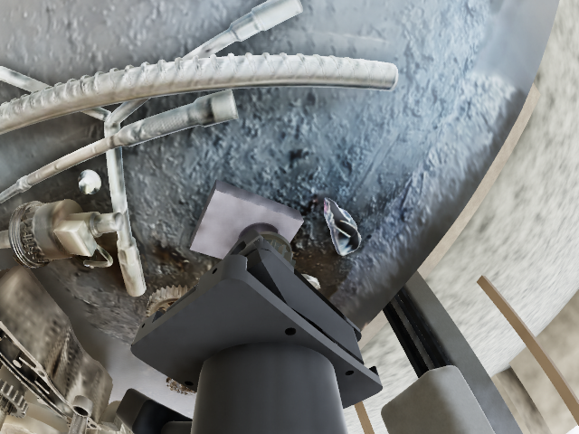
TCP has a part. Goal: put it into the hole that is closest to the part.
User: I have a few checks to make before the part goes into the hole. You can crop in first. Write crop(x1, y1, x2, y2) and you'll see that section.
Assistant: crop(200, 190, 310, 300)
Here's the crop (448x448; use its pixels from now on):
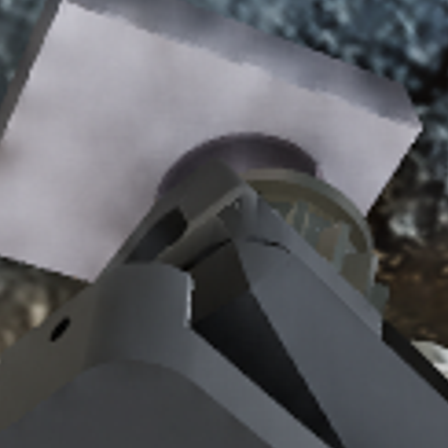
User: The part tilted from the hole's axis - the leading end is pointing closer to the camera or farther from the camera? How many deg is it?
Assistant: 1 deg closer
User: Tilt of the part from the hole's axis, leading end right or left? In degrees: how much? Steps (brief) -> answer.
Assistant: Leading end at (286, 235)
10 mm back along its center line: (273, 275)
If it were straight, that would be at (295, 273)
The difference has a component of 22.4 px left
At about 6.04 px/mm, that's 22.4 / 6.04 = 3.7 mm
Its tail end leans asin(3.7 / 10) = 22° that way, so its leading end points right
So: 22 deg right
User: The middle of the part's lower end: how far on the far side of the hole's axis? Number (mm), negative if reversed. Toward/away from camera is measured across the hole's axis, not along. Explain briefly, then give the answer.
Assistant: Leading end at (286, 235), hole at (241, 205)
Gap along the axis ≈ 7.9 mm
Pushed straight in, it lands at (279, 207)
Its miss has a component of 9.8 px farther from the camera
Scale that way ≈ 4.44 px/mm
Offset = 9.8 / 4.44 = 2.2 mm
So: 2.2
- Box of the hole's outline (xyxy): [154, 132, 327, 272]
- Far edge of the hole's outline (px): (256, 269)
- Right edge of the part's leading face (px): (372, 238)
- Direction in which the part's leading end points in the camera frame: [0.17, -0.59, 0.79]
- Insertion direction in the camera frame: [-0.21, -0.54, 0.82]
